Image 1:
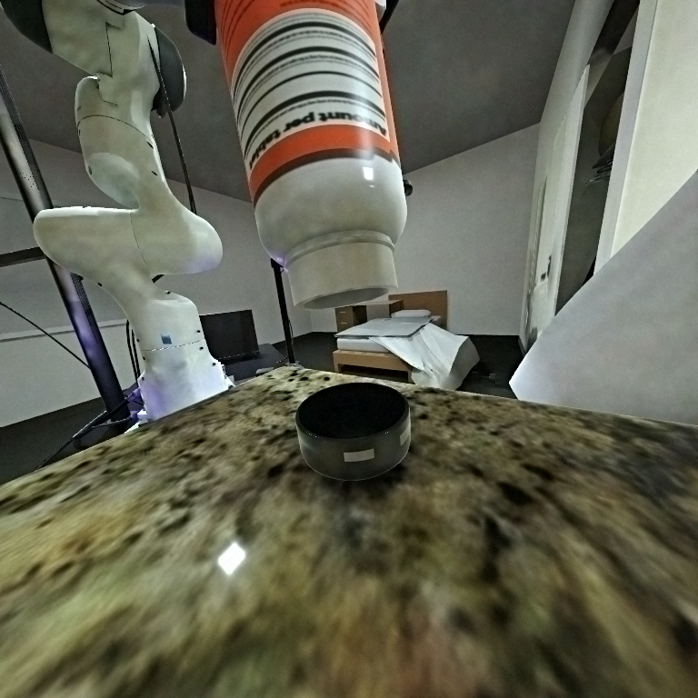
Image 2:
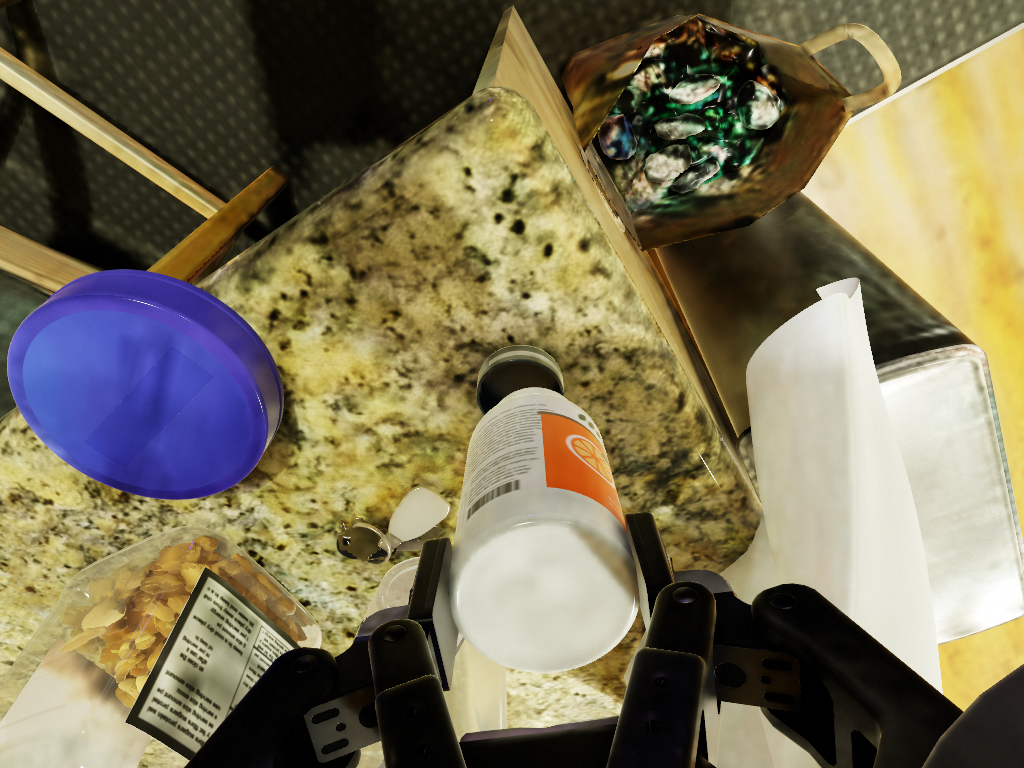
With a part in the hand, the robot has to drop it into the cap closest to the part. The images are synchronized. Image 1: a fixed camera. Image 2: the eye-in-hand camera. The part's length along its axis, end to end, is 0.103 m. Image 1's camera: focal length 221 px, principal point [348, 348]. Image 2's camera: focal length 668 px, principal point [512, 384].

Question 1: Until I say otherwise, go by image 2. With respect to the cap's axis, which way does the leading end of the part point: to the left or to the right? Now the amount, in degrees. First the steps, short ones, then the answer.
Leading end at [534, 430]
50 mm back along its center line: [538, 494]
If it were straight, that would be at [536, 519]
The difference has a component of 1.7 px to the right
At about 2.99 px/mm, that's 1.7 / 2.99 = 0.6 mm
Its tail end leans asin(0.6 / 50) = 1° that way, so its leading end points to the left
Answer: 1 degree left

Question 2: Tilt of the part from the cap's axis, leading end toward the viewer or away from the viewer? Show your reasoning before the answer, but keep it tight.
If it were straight, the part would be seen about 37° from end-on
It's seen about 25° from end-on
Its tail end leans 37 - 25 = 12° toward the viewer, so its leading end points away from the viewer
Answer: away

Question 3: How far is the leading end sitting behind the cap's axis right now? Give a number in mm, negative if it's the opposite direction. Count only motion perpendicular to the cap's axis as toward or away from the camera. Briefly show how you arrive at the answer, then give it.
Image 2: leading end at [534, 430], cap at [520, 396]
Image 1: leading end at [346, 299], cap at [351, 404]
Let g be the gap along the axis, d the offset away from image 2's camera, and s the offset to the right in image 2
s ≈ 6.0 mm
In image 2 it looks 13.2 mm out along the axis: 0.56 g + 0.83 d - 0.01 s = 13.2
In image 1 it looks 36.5 mm out along the axis: 0.88 g - 0.44 d + 0.19 s = 36.5
Solving: g = 36.0 mm, d = -8.3 mm
Answer: -8.3
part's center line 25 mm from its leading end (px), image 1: [333, 228]
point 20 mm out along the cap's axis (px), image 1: [345, 350]
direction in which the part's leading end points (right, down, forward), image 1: [0.18, 0.98, 0.06]
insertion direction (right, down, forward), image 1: [0.10, 0.96, 0.26]
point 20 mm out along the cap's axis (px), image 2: [519, 423]
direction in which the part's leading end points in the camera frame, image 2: [0.01, -0.36, 0.93]
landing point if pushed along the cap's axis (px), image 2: [533, 381]
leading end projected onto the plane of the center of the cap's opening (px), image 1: [355, 391]

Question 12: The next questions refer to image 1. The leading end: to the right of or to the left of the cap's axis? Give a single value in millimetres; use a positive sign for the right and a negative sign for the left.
+2.0

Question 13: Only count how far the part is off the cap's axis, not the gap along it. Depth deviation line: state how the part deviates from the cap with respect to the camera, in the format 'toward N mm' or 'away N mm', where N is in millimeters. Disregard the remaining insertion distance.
away 10.2 mm
